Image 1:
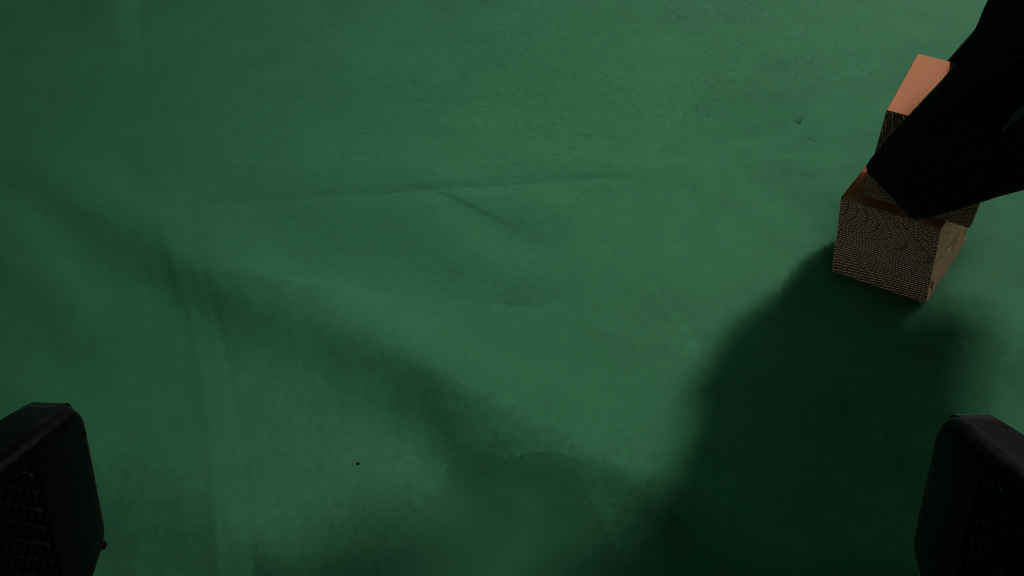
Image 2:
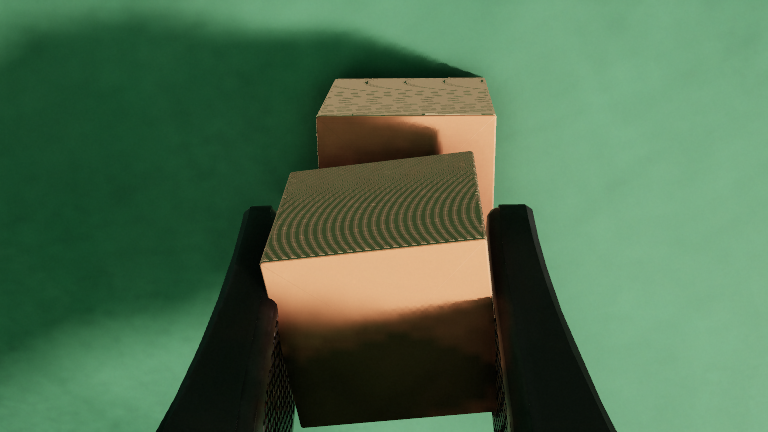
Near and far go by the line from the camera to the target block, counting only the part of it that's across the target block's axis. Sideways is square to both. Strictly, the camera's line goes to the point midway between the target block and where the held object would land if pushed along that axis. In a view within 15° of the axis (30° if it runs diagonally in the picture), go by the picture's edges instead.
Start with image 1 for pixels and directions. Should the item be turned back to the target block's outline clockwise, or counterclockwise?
clockwise

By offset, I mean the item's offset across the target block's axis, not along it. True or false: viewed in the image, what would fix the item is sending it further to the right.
False

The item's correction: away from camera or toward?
Away from the camera.

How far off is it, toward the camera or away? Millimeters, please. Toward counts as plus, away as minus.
+3.8 mm

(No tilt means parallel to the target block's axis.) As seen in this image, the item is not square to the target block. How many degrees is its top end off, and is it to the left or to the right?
6 degrees, to the right

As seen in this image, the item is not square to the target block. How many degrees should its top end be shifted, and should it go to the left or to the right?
6 degrees, to the left

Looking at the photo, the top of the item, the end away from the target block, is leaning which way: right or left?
right
